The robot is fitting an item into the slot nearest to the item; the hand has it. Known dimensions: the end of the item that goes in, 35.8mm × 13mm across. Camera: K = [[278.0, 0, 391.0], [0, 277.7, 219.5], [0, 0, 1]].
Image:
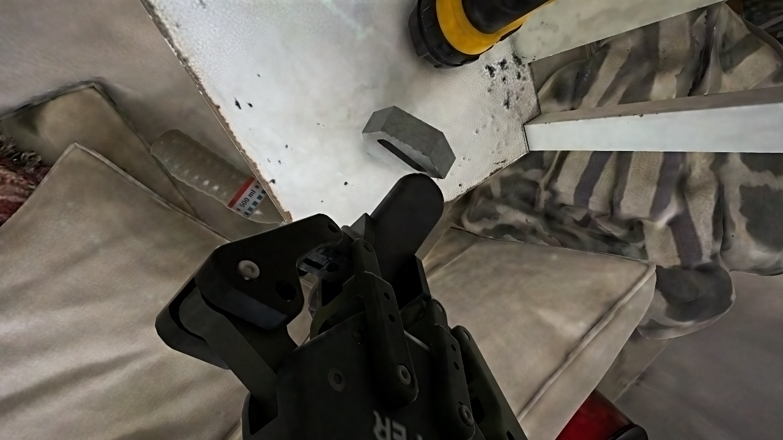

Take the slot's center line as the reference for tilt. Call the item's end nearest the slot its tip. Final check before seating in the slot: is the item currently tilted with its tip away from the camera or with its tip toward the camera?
It is tilted with its tip 14° away from the camera.
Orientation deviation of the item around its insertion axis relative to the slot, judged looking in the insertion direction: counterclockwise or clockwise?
counterclockwise
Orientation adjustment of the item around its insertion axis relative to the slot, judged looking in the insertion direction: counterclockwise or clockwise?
clockwise
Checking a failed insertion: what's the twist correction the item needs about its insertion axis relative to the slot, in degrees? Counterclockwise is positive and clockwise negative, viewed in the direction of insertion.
-4°
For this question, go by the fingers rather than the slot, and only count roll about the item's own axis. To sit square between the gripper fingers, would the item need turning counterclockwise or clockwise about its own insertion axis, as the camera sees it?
Counterclockwise
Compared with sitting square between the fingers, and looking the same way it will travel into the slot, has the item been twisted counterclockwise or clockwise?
clockwise
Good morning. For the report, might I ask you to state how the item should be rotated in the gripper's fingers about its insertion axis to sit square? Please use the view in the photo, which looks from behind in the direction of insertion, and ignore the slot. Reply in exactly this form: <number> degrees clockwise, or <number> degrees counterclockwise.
3 degrees counterclockwise
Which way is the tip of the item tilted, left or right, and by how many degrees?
Right, 8 degrees
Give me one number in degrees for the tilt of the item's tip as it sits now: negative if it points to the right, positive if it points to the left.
-8°
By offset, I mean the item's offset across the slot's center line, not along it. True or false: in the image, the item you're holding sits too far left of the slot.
False
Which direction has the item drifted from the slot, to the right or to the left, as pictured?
It has drifted to the right.
